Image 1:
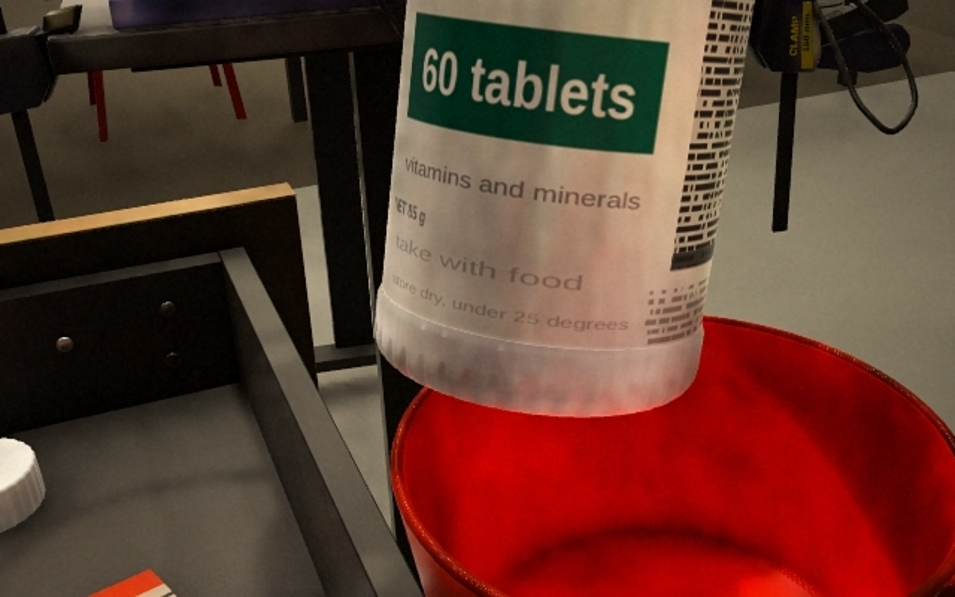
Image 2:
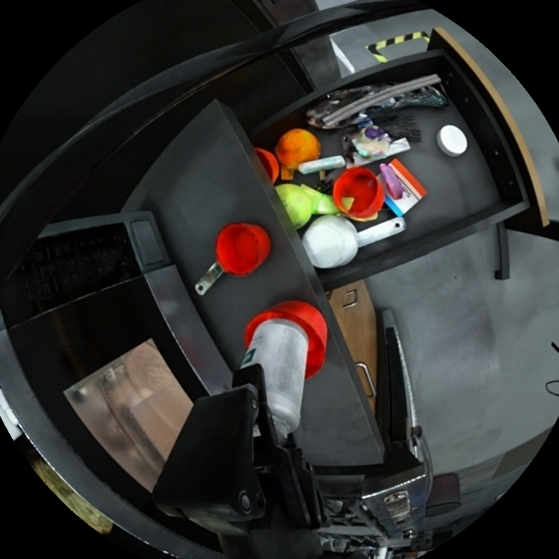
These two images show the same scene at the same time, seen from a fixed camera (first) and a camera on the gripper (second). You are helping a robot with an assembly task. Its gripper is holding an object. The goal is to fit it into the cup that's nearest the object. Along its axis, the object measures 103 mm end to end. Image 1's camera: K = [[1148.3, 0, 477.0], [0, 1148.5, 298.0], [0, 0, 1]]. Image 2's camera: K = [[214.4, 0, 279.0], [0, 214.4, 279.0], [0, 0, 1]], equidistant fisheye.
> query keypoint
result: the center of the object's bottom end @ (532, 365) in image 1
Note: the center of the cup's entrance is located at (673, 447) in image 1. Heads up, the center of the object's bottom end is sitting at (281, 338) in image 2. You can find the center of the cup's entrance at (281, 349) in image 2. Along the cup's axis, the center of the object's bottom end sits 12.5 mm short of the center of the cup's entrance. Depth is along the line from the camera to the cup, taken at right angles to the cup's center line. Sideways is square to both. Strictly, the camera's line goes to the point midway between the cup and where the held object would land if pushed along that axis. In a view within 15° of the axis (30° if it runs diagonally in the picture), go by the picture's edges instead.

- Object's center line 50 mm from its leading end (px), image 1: (571, 57)
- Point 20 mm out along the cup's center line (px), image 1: (676, 340)
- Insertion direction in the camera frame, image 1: [0.05, 0.89, 0.45]
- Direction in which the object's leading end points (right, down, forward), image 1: [-0.11, 0.96, 0.26]
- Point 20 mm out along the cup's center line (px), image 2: (274, 360)
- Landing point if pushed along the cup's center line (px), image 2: (286, 332)
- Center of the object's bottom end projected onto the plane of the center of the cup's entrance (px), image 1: (534, 429)
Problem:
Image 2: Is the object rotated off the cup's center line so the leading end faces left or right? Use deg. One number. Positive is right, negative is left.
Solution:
-14
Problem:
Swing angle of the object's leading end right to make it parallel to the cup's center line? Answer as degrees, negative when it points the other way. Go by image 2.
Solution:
14
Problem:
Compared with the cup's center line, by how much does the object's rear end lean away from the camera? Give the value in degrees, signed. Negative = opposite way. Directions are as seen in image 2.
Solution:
1
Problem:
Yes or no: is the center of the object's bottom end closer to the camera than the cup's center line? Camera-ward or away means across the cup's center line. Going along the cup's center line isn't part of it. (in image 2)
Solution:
Yes
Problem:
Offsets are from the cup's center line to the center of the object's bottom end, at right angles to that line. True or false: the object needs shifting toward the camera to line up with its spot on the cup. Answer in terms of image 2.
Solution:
False
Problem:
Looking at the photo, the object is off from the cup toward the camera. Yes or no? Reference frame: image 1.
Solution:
No
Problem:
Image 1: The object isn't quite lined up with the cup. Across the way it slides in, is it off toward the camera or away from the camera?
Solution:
away
